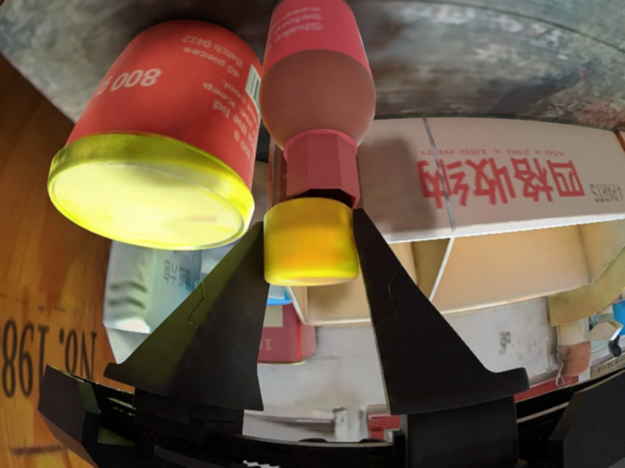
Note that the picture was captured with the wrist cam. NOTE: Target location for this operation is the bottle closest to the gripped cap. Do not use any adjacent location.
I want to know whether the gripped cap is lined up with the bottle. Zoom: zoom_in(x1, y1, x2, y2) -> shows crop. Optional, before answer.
zoom_in(180, 130, 380, 330)
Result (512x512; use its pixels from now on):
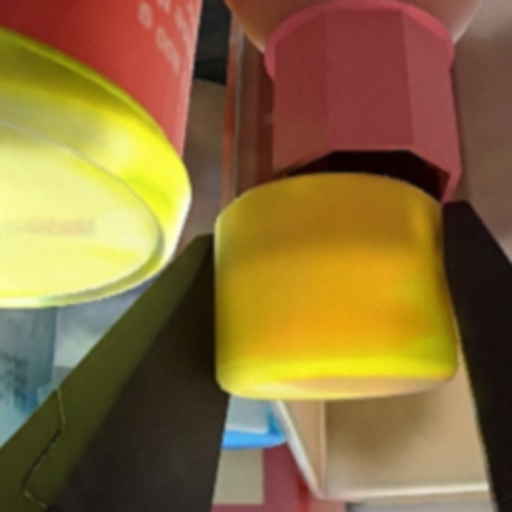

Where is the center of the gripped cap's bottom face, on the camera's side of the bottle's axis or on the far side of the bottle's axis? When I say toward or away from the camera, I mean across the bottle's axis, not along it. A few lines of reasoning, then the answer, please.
Leading end at [330, 212], bottle at [365, 189]
Gap along the axis ≈ 2.4 mm
Pushed straight on, it lands at [329, 198]
Its miss has a component of 7.6 px away from the camera
Scale that way ≈ 2.87 px/mm
Offset = 7.6 / 2.87 = 2.6 mm
Answer: Far side

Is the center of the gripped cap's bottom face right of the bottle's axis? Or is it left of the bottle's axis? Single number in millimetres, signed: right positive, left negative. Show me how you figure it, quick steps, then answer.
Leading end at [330, 212], bottle at [365, 189]
Gap along the axis ≈ 2.4 mm
Pushed straight on, it lands at [329, 198]
Its miss has a component of 36.2 px left
Scale that way ≈ 6.71 px/mm
Offset = 36.2 / 6.71 = 5.4 mm
Answer: -5.4

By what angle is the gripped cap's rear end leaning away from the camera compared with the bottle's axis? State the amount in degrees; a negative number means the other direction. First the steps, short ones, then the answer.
If it were straight, the gripped cap would be seen about 66° from end-on
It's seen about 70° from end-on
Its rear end leans 70 - 66 = 4° away from the camera, so its leading end points towards the camera
Answer: 4

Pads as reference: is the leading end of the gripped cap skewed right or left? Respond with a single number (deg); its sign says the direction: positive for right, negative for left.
0

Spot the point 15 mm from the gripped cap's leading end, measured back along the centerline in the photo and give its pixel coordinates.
[334, 310]

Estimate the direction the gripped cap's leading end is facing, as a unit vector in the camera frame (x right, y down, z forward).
[-0.05, -0.96, 0.28]

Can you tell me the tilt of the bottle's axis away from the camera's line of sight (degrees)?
64
